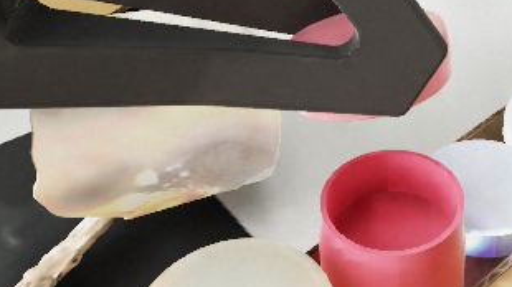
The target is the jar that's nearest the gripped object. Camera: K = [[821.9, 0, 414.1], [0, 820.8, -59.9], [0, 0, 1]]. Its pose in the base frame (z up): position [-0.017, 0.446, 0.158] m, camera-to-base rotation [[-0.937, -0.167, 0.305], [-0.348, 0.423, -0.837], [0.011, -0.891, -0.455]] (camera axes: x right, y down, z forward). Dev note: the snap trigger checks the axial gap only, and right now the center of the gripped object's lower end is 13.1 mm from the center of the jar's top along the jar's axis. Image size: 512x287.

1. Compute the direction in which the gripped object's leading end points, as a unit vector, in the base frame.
[-0.23, 0.12, -0.97]
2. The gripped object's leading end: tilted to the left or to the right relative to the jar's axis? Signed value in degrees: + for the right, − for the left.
9.5
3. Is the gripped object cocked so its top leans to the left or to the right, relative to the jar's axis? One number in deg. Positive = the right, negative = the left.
-9.5
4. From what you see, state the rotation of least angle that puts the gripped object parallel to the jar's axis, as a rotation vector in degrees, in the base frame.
[-7, -13, 0]
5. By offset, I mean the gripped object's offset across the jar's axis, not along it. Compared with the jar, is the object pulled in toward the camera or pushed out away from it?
Pushed out
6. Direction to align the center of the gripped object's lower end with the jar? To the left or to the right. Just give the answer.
right
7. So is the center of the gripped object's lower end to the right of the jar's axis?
no
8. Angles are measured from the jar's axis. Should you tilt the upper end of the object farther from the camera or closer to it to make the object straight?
closer
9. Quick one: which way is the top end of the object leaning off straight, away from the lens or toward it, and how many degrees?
Away from the lens, 11.9°
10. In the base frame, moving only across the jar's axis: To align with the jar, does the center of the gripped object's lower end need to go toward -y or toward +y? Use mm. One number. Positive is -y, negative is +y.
-13
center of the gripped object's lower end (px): [371, 80]
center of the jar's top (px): [392, 198]
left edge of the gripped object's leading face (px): [289, 94]
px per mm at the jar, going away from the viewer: 4.2
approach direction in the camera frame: [-0.01, 0.89, 0.45]
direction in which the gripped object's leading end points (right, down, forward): [0.16, 0.95, 0.27]
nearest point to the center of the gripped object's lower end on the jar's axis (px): [392, 139]
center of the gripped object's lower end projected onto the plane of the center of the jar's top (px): [372, 136]
